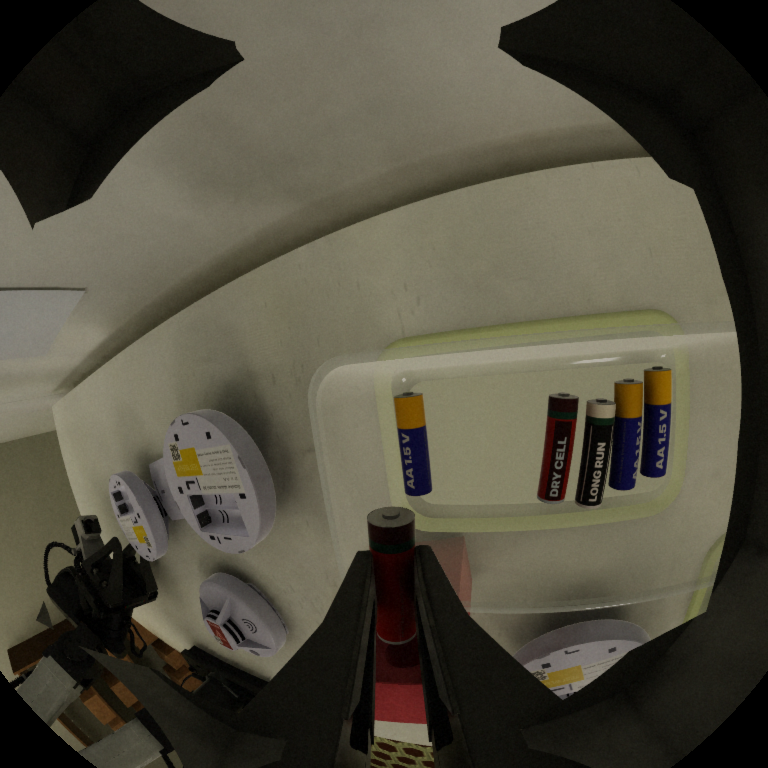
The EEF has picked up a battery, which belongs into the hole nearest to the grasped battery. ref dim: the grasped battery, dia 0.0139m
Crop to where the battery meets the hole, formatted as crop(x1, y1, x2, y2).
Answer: crop(300, 500, 510, 710)
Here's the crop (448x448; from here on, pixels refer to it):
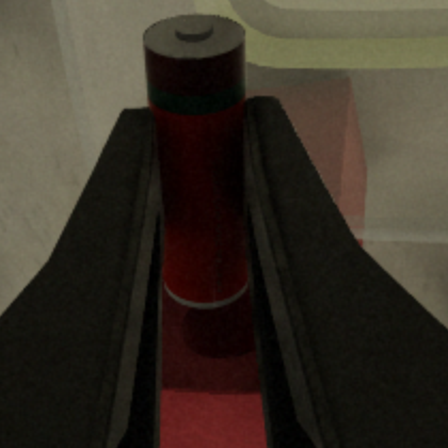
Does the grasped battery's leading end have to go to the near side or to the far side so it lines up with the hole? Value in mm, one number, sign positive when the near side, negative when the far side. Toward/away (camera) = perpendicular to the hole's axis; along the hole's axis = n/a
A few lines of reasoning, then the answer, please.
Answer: Leading end at (206, 280), hole at (228, 322)
Gap along the axis ≈ 9.2 mm
Pushed straight in, it lands at (218, 313)
Its miss has a component of 12.1 px to the far side
Scale that way ≈ 3.92 px/mm
Offset = 12.1 / 3.92 = 3.1 mm
Answer: +3.1
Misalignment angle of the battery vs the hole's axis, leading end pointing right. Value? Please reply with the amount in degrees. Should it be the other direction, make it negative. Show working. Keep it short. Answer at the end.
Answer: Leading end at (206, 280)
50 mm back along its center line: (193, 27)
If it were straight, that would be at (125, 32)
The difference has a component of 66.7 px right
At about 7.3 px/mm, that's 66.7 / 7.3 = 9.1 mm
Its back end leans asin(9.1 / 50) = 10° that way, so its leading end points left
Answer: -10
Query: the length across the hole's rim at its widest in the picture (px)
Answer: 99
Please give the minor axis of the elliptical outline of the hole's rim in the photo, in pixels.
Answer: 66
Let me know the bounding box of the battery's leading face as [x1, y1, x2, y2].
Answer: [164, 253, 248, 309]
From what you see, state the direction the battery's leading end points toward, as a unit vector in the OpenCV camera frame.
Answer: [0.05, 1.00, 0.06]
